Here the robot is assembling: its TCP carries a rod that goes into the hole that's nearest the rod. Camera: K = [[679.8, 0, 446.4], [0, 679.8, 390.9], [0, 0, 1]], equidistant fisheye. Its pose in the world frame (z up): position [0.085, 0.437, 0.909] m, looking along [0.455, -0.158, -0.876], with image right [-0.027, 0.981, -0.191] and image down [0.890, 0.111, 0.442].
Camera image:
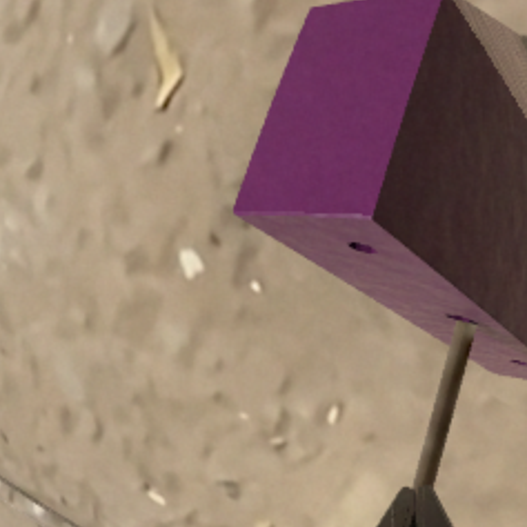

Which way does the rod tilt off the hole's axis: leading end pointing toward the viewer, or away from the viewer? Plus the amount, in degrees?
Toward, 9°
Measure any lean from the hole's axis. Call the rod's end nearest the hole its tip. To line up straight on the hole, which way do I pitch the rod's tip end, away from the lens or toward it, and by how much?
Away from the lens, 9°
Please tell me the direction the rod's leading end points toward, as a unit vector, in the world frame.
[-0.89, 0.16, -0.43]
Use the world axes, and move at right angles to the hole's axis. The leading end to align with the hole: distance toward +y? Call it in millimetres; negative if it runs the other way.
-2
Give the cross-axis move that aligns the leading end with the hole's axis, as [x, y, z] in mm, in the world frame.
[0.9, -2.4, -1.7]
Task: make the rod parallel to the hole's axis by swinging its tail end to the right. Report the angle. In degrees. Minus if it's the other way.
1
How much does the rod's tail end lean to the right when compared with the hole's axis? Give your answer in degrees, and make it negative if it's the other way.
-1
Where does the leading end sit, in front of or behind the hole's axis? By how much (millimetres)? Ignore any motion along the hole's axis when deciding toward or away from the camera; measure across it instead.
Hard to tell from this view: somewhere between 6 mm in front and 5 mm behind. A closer look or another angle would help.
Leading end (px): [467, 322]
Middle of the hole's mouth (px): [459, 318]
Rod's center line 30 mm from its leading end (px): [432, 451]
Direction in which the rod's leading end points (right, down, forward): [0.26, -0.96, -0.05]
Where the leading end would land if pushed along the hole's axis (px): [468, 318]
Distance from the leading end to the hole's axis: 3 mm
